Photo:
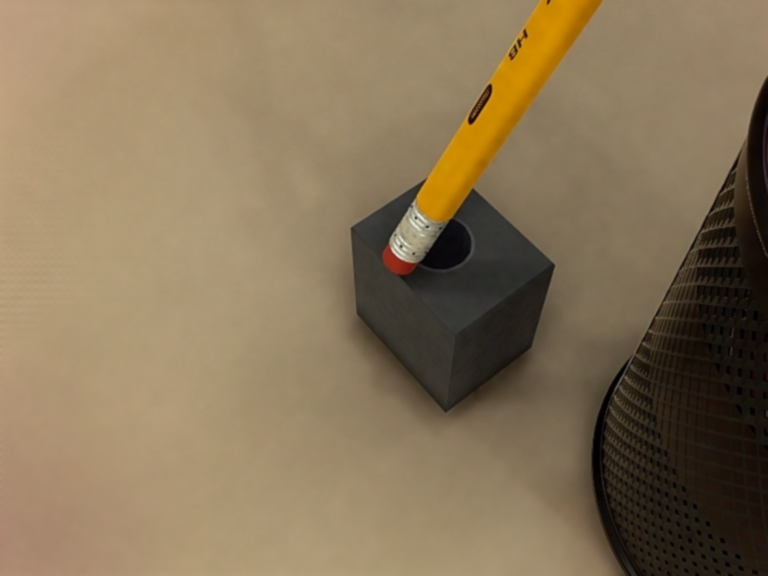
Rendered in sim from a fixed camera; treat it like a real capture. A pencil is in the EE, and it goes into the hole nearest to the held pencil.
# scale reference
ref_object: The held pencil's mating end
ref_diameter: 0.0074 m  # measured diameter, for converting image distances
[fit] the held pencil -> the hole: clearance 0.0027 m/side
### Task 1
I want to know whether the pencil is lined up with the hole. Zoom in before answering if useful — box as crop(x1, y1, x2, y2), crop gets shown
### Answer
crop(260, 120, 510, 370)
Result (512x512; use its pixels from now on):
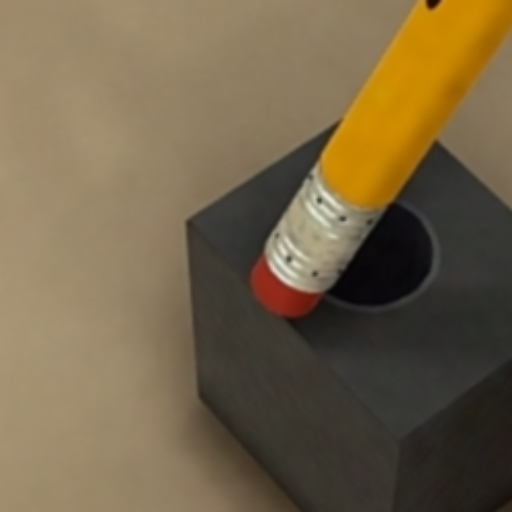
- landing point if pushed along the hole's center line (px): (281, 309)

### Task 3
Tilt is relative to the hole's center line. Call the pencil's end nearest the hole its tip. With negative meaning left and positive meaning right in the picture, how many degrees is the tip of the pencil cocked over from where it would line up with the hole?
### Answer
-23°

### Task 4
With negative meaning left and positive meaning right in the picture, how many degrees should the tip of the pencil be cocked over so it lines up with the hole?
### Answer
23°
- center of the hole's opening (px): (367, 250)
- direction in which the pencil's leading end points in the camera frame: [-0.39, 0.58, 0.72]

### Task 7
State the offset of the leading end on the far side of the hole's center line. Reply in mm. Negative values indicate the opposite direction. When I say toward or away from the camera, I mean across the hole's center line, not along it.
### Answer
-7.2
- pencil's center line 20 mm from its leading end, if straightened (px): (282, 162)

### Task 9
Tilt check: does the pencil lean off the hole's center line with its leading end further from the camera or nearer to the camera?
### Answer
nearer

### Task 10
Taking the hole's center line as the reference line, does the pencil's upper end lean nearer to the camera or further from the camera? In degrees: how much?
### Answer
9° further
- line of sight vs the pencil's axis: 46°
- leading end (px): (281, 291)
